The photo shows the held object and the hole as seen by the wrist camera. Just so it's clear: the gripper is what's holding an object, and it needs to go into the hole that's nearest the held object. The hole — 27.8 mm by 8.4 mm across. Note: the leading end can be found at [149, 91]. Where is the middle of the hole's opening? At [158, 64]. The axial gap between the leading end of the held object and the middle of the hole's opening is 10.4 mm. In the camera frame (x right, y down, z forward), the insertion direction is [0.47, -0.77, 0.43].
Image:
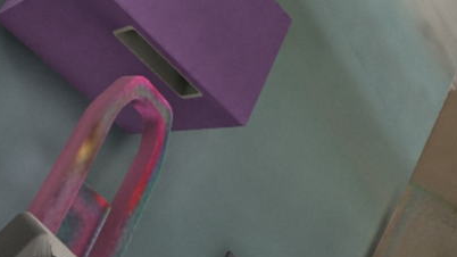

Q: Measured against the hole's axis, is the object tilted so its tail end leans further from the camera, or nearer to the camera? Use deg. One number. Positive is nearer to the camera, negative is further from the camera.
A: 1

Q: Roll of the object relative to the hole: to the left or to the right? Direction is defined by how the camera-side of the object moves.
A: right

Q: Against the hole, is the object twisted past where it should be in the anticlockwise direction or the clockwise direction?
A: clockwise

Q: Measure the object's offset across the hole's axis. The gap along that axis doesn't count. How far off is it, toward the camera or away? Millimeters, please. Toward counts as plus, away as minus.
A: +3.4 mm

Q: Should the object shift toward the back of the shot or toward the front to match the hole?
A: Toward the back

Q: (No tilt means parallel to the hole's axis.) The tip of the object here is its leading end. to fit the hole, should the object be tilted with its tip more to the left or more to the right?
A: right

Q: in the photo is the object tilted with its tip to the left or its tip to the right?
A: left
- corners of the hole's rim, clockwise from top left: [115, 34], [133, 28], [200, 93], [180, 96]
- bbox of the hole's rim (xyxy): [115, 28, 200, 96]
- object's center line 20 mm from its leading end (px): [117, 155]
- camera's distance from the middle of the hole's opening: 15.8 cm
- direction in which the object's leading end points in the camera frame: [0.45, -0.78, 0.44]
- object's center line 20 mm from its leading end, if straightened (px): [115, 154]
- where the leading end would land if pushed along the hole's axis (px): [166, 61]
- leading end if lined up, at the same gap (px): [141, 93]
